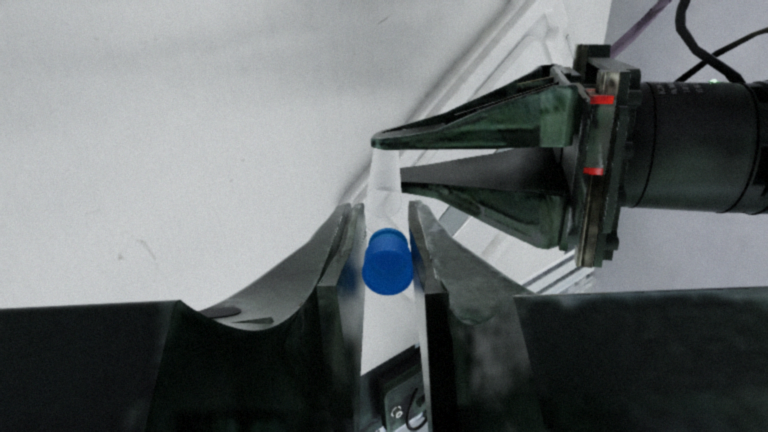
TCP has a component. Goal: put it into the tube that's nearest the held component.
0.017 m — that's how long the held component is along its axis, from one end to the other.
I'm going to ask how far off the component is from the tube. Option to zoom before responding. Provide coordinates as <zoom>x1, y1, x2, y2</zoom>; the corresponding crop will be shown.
<zoom>300, 140, 460, 300</zoom>
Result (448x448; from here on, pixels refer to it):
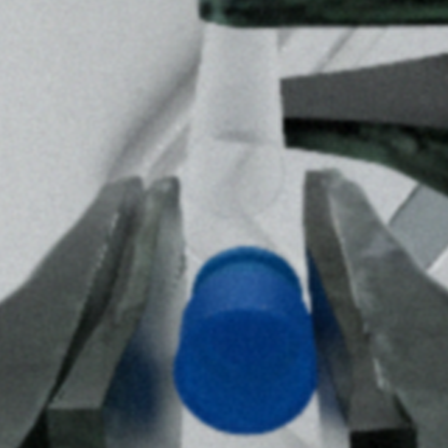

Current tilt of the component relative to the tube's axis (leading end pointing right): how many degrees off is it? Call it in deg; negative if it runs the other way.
0

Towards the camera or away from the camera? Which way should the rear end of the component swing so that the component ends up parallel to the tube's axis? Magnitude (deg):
towards, 2°

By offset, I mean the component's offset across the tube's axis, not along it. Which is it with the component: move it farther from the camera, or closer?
Move it closer to the camera, 2.0 mm.

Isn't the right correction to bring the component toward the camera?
Yes

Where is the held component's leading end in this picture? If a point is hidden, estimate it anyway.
(247, 290)

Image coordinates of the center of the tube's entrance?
(235, 173)

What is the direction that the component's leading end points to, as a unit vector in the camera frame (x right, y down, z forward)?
[0.01, -0.39, 0.92]

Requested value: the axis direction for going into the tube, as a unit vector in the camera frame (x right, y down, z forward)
[0.01, -0.36, 0.93]

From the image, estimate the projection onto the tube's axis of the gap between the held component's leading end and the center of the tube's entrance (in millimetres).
28.7 mm

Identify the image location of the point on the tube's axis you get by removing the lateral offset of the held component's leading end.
(231, 271)

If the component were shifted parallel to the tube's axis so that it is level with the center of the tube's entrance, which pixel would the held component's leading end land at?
(248, 189)
